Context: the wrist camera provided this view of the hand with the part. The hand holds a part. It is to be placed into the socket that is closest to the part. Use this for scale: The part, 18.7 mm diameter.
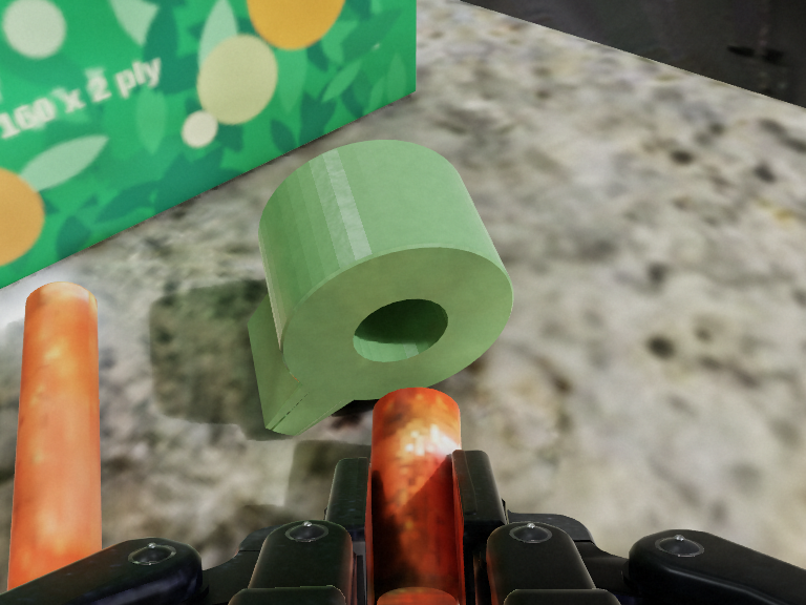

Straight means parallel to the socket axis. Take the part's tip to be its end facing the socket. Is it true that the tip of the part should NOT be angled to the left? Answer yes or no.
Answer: no

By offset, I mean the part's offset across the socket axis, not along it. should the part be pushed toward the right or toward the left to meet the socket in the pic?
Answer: toward the right

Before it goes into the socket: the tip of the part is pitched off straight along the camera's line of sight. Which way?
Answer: Away from the lens

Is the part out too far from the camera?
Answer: Yes
